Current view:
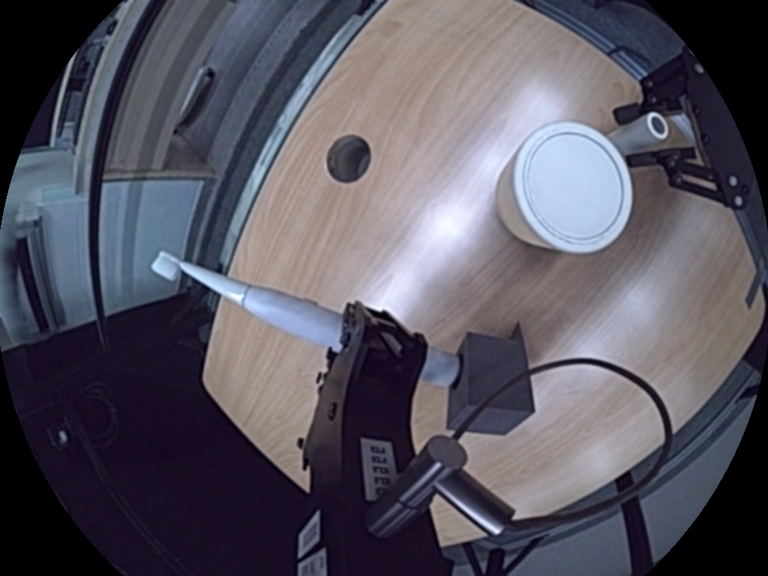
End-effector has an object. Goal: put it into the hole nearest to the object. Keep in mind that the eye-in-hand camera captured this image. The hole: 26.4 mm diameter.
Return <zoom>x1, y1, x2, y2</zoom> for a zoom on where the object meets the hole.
<zoom>400, 340, 500, 440</zoom>
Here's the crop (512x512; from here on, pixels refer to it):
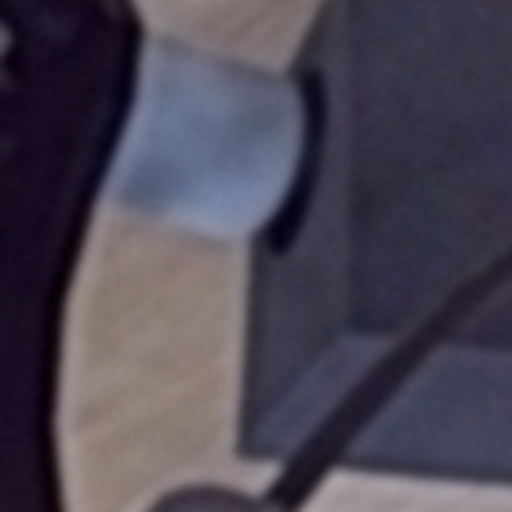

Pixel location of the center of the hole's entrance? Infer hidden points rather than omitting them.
(294, 161)

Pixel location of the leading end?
(258, 156)

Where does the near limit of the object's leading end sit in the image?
(300, 166)

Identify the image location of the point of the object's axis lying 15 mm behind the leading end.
(164, 127)

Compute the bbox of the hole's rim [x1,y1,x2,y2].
[264, 66, 327, 256]

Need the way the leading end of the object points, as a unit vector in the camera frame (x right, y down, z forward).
[0.92, 0.36, 0.15]

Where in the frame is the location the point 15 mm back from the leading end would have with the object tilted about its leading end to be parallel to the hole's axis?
(153, 137)

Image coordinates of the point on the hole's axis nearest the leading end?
(265, 156)

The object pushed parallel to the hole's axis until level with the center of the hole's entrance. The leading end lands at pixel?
(287, 161)

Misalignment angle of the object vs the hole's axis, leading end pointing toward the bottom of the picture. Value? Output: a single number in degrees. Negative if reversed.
6

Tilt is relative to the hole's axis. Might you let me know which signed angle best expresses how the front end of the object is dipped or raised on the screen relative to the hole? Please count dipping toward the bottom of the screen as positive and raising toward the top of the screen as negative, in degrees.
+6°

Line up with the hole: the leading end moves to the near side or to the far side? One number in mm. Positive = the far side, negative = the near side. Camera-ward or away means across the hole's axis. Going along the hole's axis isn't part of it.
-3.9

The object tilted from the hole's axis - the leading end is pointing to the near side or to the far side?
Far side

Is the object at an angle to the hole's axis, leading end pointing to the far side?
Yes
